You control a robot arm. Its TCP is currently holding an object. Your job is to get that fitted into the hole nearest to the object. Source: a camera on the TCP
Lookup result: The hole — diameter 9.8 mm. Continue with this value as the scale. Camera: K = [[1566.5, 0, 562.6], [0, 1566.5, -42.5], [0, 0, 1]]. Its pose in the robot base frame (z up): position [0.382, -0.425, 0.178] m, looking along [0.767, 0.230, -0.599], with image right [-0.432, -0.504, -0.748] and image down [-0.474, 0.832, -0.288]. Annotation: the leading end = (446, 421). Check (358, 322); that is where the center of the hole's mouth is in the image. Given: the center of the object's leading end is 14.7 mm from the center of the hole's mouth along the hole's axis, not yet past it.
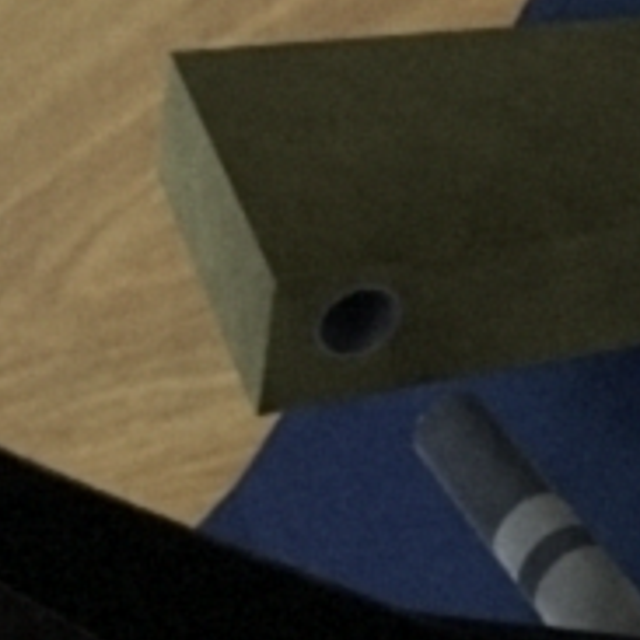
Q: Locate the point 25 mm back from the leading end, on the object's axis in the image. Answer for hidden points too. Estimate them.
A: (565, 573)

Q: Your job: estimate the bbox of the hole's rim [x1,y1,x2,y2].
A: [318, 289, 397, 354]

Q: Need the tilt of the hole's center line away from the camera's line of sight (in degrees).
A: 46.4°

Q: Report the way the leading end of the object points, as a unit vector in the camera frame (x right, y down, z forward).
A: [-0.54, -0.40, 0.74]

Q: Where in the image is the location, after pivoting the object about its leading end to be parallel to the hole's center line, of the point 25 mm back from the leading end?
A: (539, 594)

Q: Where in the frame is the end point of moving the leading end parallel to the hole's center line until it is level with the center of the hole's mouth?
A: (401, 336)

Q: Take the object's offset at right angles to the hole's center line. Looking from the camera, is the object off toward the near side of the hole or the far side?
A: Far side

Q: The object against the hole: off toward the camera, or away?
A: away

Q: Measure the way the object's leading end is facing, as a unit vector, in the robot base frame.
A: [0.99, 0.11, 0.08]

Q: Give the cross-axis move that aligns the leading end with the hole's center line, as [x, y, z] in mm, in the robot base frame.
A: [0.0, -1.0, 6.8]

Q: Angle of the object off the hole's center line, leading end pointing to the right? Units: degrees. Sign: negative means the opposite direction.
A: -7.5

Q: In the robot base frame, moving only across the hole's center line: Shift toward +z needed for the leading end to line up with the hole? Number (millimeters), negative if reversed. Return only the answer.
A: 6.8

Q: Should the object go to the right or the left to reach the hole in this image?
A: The left

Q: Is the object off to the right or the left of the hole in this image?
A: The right

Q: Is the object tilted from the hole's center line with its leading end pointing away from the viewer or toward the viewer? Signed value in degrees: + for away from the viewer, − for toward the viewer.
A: 0.7
